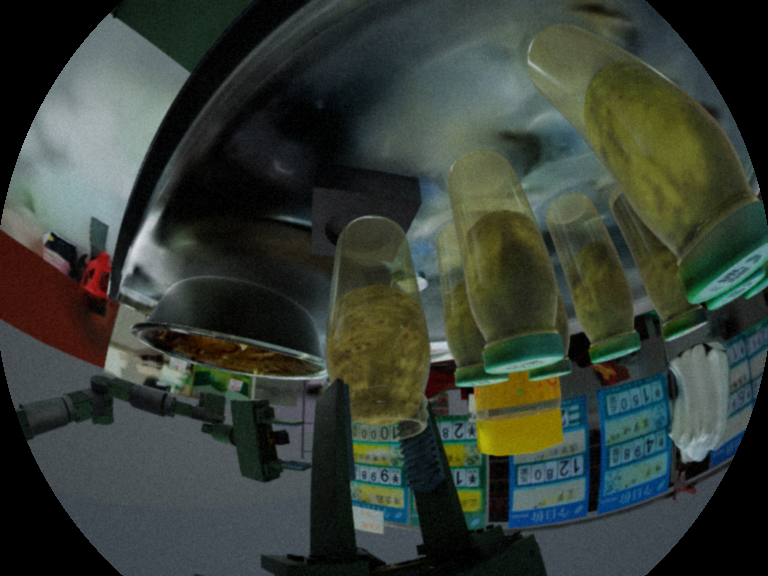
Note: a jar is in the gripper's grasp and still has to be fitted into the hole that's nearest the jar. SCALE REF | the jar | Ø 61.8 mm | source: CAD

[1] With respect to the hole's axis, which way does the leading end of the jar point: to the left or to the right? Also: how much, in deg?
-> left, 1.5°
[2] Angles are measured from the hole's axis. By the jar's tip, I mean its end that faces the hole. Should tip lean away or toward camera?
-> toward
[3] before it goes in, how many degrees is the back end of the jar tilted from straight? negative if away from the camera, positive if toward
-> +20.2°
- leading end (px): [372, 243]
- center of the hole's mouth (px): [359, 232]
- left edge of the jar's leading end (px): [339, 242]
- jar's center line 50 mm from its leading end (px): [374, 281]
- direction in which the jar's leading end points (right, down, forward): [-0.06, -0.68, 0.73]
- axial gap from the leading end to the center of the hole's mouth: 13 mm
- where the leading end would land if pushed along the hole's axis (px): [372, 232]
